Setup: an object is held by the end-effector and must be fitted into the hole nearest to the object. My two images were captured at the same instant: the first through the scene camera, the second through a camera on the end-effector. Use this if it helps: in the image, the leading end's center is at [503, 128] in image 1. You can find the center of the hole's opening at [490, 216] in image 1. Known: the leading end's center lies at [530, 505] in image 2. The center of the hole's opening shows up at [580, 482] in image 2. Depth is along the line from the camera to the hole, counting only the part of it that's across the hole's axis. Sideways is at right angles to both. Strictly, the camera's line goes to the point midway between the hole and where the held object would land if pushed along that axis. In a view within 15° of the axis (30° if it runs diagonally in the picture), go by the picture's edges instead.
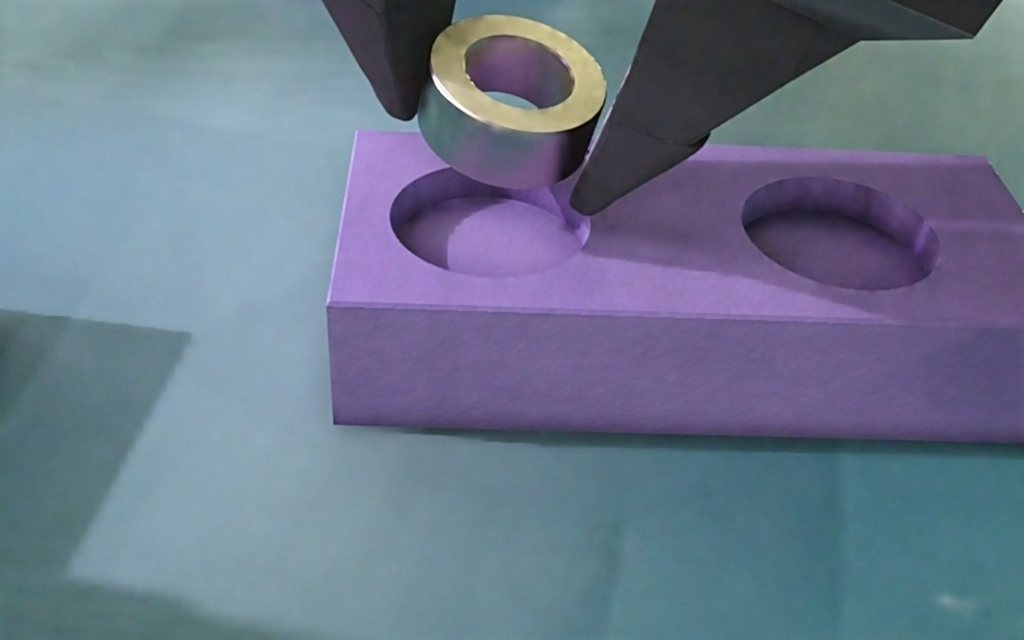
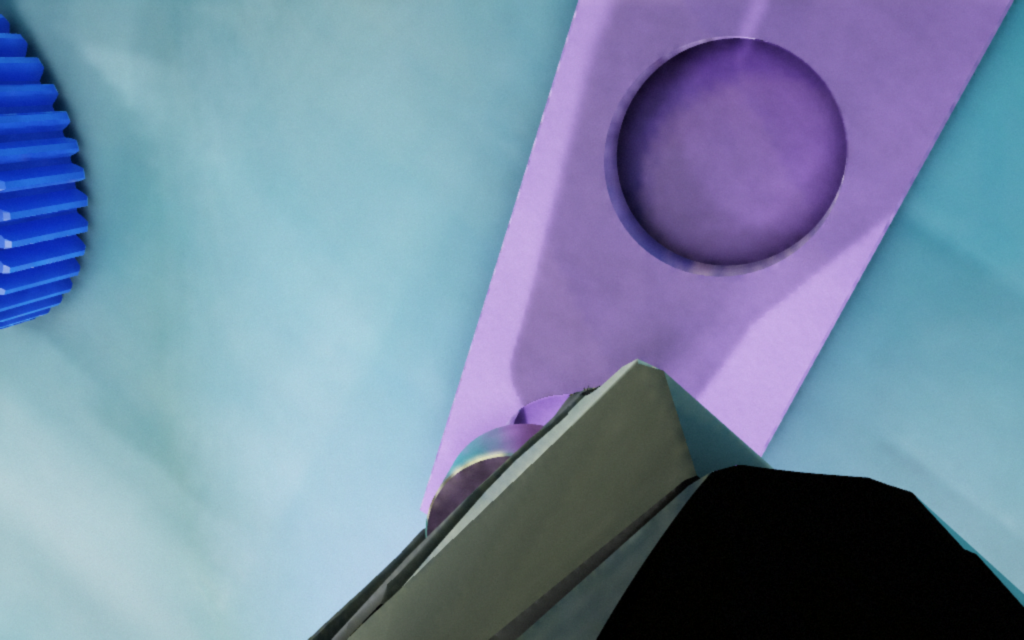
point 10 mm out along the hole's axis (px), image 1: [493, 158]
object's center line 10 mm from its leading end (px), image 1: [518, 73]
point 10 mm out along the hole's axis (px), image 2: [559, 516]
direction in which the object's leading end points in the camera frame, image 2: [0.17, -0.24, 0.96]
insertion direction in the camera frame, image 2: [0.40, -0.30, 0.87]
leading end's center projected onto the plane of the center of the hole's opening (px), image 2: [560, 463]
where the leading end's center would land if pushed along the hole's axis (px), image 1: [498, 201]
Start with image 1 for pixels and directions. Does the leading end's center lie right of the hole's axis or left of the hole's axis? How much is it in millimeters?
1 mm right
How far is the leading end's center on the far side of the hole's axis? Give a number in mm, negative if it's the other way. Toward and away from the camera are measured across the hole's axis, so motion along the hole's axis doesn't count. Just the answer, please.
4
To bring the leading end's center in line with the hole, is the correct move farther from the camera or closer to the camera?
closer
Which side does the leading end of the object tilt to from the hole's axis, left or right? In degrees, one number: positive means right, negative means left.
-9
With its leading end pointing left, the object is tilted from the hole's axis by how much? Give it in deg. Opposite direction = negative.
9
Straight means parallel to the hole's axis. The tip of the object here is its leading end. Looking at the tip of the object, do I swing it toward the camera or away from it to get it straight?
Toward
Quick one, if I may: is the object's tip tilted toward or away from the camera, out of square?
Away
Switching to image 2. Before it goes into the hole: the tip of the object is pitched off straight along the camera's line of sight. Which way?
Away from the lens
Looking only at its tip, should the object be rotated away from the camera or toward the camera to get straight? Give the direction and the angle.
Toward the camera, 11°
